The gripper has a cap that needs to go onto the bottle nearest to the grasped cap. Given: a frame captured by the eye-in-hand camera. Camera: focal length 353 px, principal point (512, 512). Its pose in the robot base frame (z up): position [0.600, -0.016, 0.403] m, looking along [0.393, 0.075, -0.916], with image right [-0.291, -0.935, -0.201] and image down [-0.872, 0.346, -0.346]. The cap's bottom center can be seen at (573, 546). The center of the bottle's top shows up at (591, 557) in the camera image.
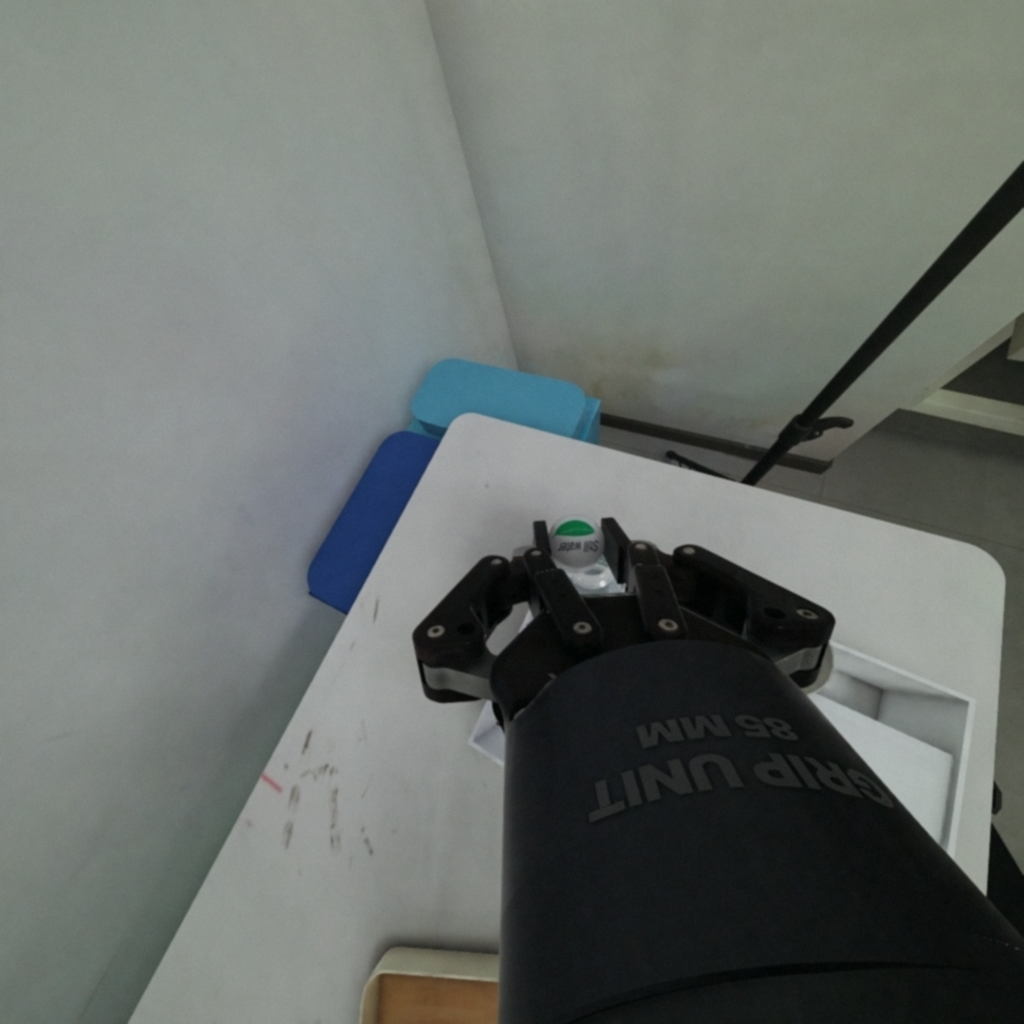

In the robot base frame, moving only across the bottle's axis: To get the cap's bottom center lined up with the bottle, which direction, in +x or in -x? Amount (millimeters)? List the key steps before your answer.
Move right ≈ 10.3 mm, along [-0.30, -0.95, 0.00]
Move down in the image ≈ 5.8 mm, along [-0.95, 0.30, 0.00]
x: 10.3 × -0.3 + 5.8 × -0.95 = -8.6 mm
Answer: -x, 8.6 mm
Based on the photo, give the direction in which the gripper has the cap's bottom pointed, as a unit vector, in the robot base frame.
[0.07, 0.13, -0.99]
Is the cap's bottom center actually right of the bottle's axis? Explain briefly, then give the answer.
Bottom at (573, 546), bottle at (591, 557)
Gap along the axis ≈ 4.9 mm
Pushed straight on, it lands at (573, 548)
Its miss has a component of 17.4 px left
Scale that way ≈ 1.68 px/mm
Offset = 17.4 / 1.68 = 10.4 mm
Answer: no
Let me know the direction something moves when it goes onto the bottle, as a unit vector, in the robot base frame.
[0.00, 0.00, -1.00]
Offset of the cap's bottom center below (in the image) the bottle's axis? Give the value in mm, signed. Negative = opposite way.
-5.8
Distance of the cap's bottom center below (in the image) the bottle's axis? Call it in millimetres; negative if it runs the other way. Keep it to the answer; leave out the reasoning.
-5.8
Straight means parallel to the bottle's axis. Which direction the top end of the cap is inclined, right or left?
It is inclined to the right.
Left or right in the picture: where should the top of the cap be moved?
Left
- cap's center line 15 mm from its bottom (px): (576, 540)
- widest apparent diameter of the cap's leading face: 56 px
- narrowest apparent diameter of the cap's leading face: 52 px
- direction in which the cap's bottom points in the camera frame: [0.05, 0.33, 0.94]
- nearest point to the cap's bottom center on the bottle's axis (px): (591, 555)
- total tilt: 9°
